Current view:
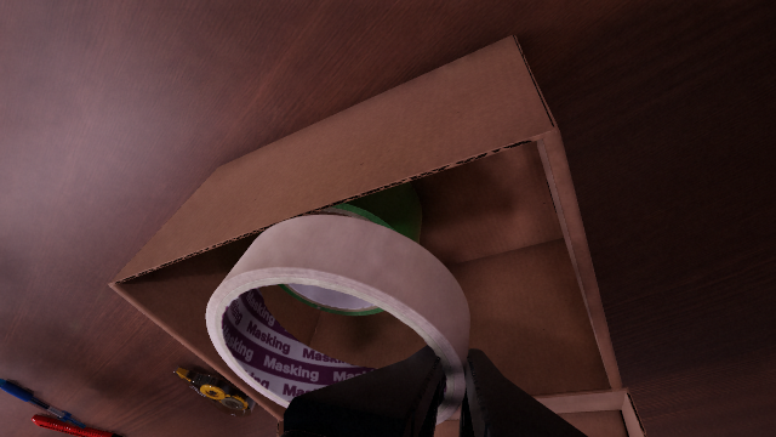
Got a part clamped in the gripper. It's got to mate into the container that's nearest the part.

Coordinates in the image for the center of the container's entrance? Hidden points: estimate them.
(359, 335)

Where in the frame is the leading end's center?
(352, 308)

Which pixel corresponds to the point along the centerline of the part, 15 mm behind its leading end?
(339, 340)

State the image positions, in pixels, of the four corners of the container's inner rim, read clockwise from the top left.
(111, 281), (542, 133), (614, 390), (282, 419)

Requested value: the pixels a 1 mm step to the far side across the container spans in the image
1.3

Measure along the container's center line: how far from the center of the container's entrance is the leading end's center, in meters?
0.0045 m

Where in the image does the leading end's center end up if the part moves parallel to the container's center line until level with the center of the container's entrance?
(354, 299)

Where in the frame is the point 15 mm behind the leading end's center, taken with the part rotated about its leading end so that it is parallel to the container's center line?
(342, 341)

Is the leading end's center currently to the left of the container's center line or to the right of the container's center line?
left

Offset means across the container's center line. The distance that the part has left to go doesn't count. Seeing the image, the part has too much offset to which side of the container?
The left

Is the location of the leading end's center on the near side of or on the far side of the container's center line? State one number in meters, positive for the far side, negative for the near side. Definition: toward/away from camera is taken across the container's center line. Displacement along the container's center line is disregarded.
-0.0231

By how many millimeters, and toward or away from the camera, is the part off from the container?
23.1 mm toward the camera.

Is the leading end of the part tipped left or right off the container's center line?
right

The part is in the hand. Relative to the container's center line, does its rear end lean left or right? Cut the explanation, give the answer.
left
